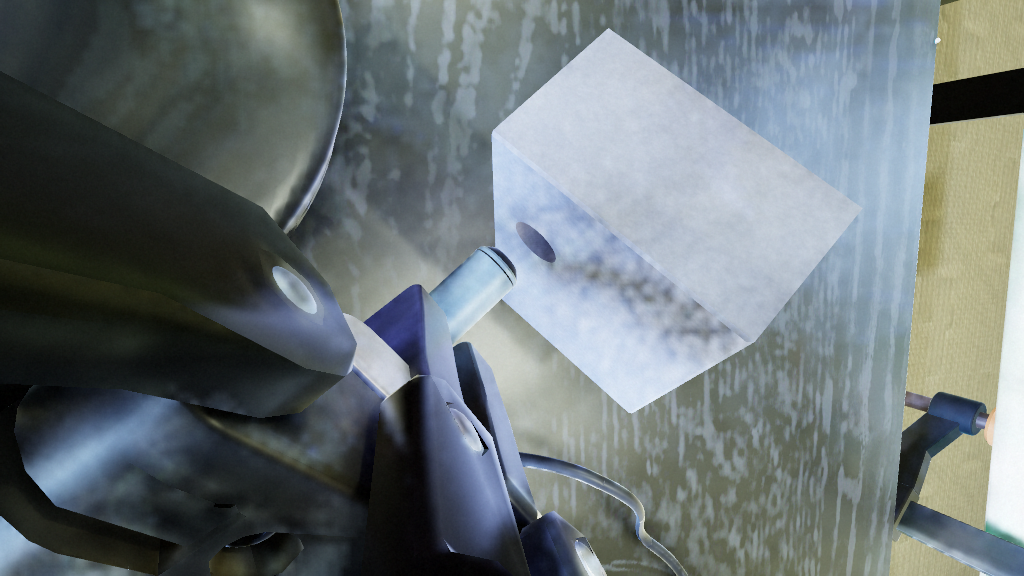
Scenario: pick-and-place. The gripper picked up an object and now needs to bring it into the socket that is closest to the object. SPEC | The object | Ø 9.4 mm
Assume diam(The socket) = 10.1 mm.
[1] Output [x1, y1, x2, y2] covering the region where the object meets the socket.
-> [430, 180, 600, 350]
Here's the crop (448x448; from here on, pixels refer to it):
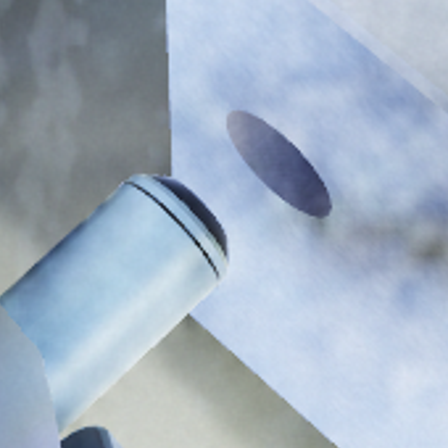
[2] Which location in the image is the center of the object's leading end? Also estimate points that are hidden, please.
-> [200, 206]
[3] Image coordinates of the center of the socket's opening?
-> [278, 164]
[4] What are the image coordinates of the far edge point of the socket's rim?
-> [261, 180]
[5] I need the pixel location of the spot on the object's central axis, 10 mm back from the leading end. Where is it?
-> [91, 307]
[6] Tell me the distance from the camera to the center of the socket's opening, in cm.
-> 10.5 cm
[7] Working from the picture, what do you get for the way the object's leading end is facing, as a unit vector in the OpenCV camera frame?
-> [0.71, -0.67, 0.21]
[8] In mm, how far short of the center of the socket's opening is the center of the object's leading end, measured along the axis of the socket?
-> 7.5 mm
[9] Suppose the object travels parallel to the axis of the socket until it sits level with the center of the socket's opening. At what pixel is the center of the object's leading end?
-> [276, 132]
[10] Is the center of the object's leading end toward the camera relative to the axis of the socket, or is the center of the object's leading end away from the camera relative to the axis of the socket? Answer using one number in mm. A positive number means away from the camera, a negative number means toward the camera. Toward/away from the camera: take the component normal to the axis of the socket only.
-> -4.3
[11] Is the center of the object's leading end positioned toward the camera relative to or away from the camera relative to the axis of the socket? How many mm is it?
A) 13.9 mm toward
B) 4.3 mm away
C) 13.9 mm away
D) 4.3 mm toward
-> D
